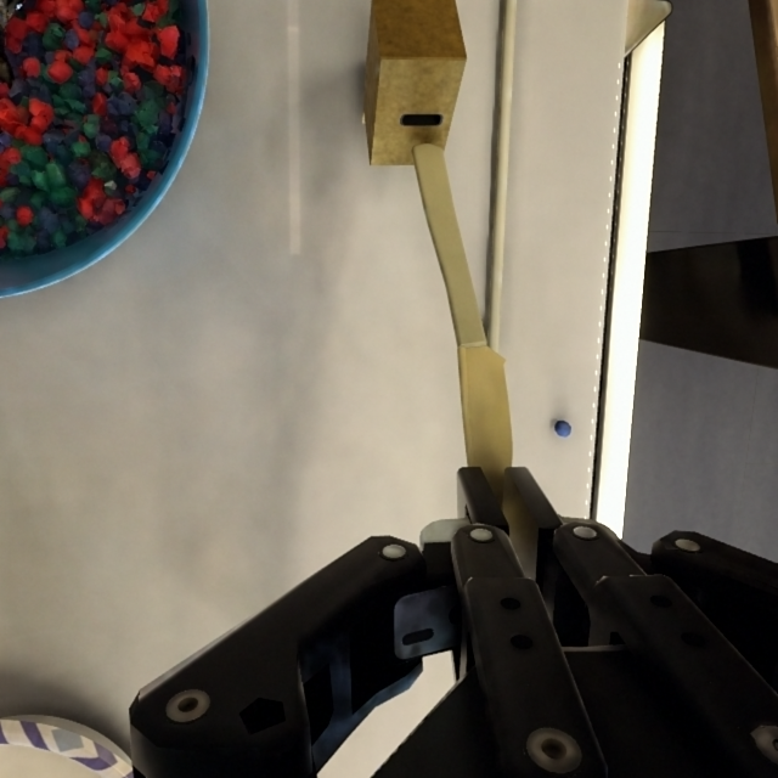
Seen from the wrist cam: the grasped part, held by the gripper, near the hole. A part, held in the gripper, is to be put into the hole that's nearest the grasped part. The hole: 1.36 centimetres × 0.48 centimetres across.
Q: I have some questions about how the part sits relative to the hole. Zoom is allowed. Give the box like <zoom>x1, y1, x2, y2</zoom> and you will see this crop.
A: <zoom>360, 80, 500, 220</zoom>
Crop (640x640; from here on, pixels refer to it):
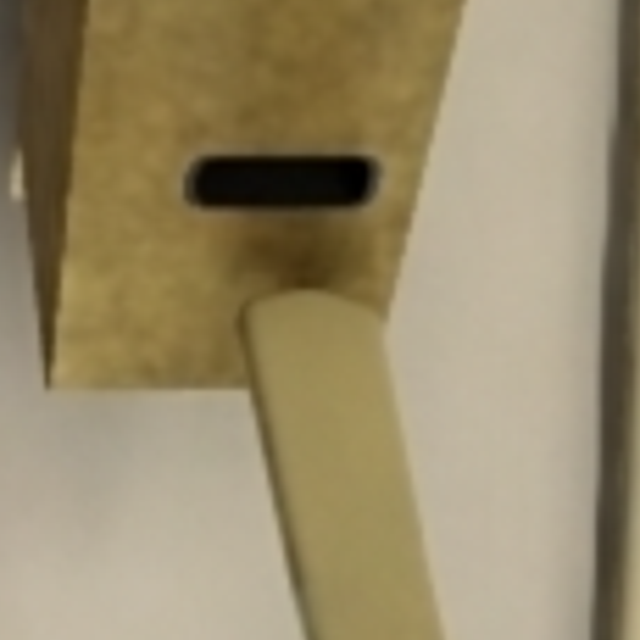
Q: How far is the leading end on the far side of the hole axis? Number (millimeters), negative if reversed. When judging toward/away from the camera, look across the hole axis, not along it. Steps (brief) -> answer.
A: Leading end at [303, 296], hole at [282, 182]
Gap along the axis ≈ 2.1 mm
Pushed straight in, it lands at [300, 275]
Its miss has a component of 95.6 px away from the camera
Scale that way ≈ 9.63 px/mm
Offset = 95.6 / 9.63 = 9.9 mm
Final answer: +9.9
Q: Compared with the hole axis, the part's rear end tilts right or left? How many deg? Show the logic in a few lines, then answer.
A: Leading end at [303, 296]
30 mm back along its center line: [355, 599]
If it were straight, that would be at [352, 604]
The difference has a component of 4.0 px right
At about 13.38 px/mm, that's 4.0 / 13.38 = 0.3 mm
Its rear end leans asin(0.3 / 30) = 1° that way, so its leading end points left
Final answer: 1° right
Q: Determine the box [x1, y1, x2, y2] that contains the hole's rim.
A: [194, 157, 370, 206]
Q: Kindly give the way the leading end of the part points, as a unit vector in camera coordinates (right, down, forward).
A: [-0.11, -0.92, 0.39]
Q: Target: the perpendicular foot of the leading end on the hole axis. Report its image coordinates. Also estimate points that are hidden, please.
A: [285, 203]
